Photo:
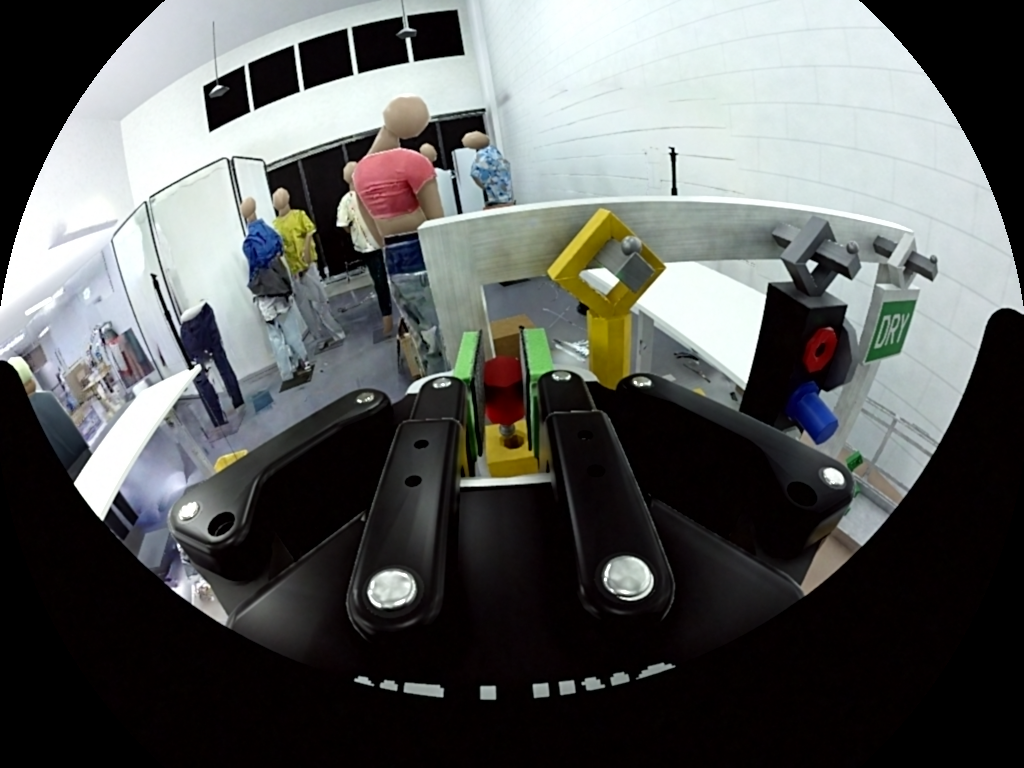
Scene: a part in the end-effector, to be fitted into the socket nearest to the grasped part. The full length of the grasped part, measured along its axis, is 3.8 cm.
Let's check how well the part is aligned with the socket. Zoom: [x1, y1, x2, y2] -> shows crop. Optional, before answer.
[430, 360, 540, 470]
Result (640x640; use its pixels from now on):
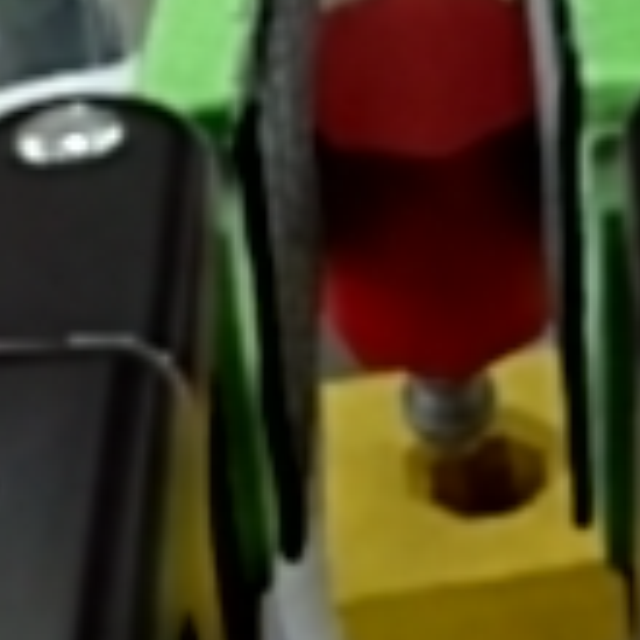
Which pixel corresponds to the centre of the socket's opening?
(484, 462)
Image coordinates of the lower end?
(453, 440)
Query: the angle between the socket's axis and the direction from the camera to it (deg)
47
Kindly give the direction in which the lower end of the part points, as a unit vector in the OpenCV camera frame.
[0.05, 0.71, 0.71]
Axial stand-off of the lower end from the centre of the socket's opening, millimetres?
2.8 mm
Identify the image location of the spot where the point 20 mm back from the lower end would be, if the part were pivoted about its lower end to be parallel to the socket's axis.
(411, 223)
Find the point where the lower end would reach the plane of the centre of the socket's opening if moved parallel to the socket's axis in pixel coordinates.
(458, 468)
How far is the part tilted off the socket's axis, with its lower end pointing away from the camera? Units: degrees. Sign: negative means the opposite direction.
11
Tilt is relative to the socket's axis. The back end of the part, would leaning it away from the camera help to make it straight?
Yes
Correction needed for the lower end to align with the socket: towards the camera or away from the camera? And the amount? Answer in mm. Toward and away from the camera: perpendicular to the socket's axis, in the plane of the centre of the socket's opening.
0.1 mm away
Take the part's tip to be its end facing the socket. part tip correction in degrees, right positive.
4
